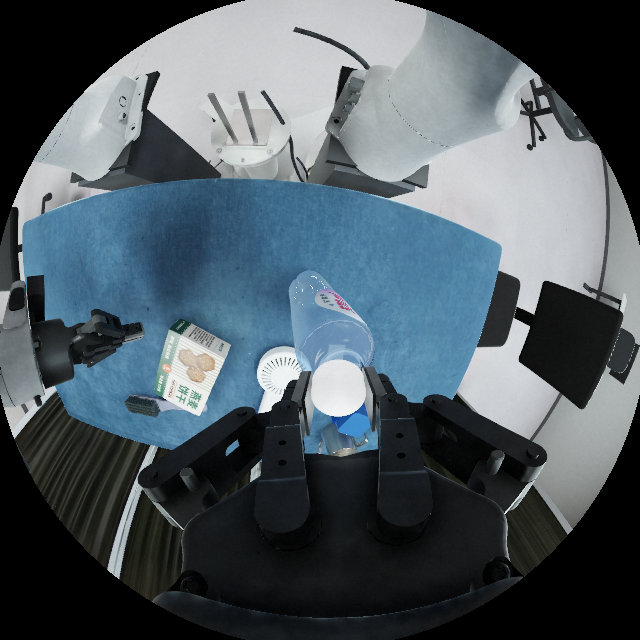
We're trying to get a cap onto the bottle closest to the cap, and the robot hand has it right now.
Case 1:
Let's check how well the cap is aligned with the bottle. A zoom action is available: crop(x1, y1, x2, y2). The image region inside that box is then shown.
crop(280, 310, 380, 410)
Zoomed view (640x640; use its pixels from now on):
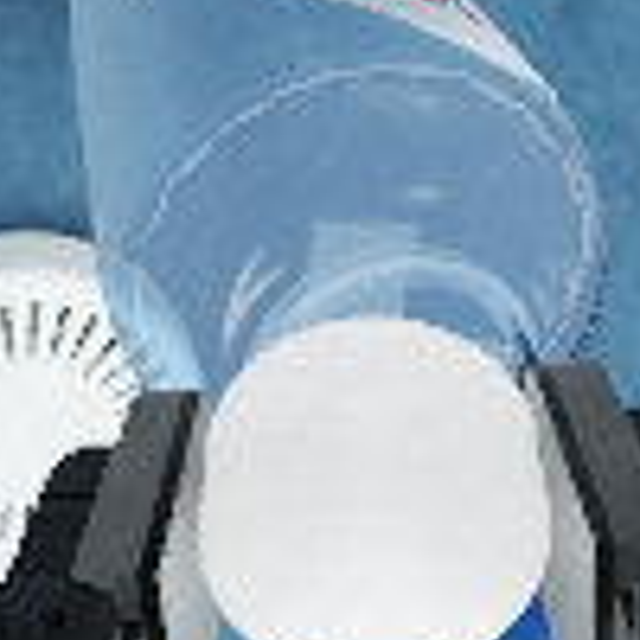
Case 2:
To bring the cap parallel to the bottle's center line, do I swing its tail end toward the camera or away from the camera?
away
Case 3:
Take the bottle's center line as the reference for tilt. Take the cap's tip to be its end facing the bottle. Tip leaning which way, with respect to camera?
Away from the camera.
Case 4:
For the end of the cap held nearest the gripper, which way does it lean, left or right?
left
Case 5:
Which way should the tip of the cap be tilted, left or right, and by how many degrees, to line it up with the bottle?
Left, 9 degrees
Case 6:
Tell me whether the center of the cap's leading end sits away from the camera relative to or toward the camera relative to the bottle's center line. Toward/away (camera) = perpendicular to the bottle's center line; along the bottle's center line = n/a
toward
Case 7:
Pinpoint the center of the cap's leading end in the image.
(371, 465)
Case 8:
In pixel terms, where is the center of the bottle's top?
(396, 390)
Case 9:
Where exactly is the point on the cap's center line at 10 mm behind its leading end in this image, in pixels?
(374, 522)
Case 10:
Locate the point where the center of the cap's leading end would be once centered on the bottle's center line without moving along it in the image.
(426, 461)
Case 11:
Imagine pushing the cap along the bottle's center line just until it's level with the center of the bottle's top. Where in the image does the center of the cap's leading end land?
(345, 393)
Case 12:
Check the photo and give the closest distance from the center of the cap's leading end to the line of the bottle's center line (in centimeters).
0.5
